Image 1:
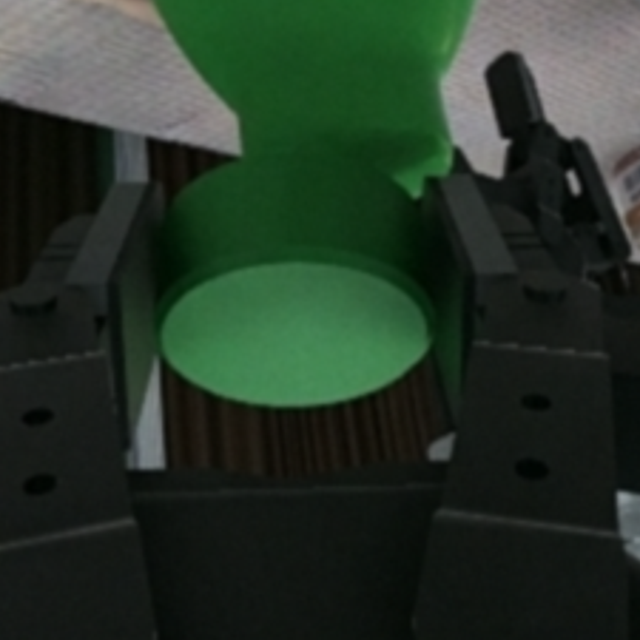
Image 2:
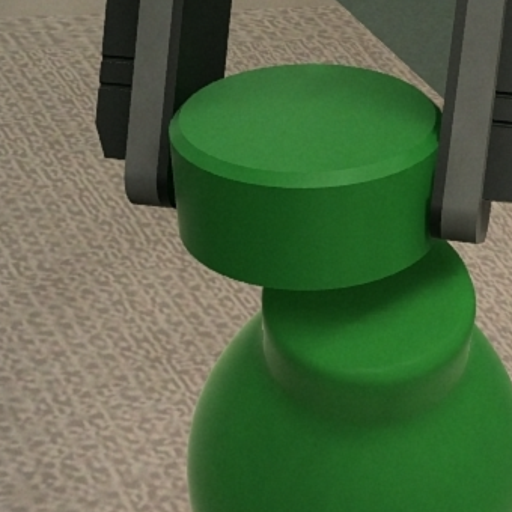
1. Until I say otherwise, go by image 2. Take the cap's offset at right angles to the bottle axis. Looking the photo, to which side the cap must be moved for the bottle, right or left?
Right

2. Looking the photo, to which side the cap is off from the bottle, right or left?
Left

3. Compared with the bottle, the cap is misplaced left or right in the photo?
Left

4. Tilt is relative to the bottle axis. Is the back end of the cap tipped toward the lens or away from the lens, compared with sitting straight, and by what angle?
Away from the lens, 17.8°

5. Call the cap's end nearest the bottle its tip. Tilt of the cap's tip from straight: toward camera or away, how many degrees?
Toward, 17.8°

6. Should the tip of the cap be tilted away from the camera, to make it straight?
Yes

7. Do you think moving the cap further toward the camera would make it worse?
No

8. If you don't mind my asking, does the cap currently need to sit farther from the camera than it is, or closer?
closer

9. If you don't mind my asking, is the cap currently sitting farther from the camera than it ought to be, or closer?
farther

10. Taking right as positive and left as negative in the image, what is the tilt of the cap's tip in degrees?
2.3°

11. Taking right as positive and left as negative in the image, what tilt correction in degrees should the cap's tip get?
-2.3°

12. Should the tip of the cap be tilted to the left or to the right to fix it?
The tip should be tilted to the left.
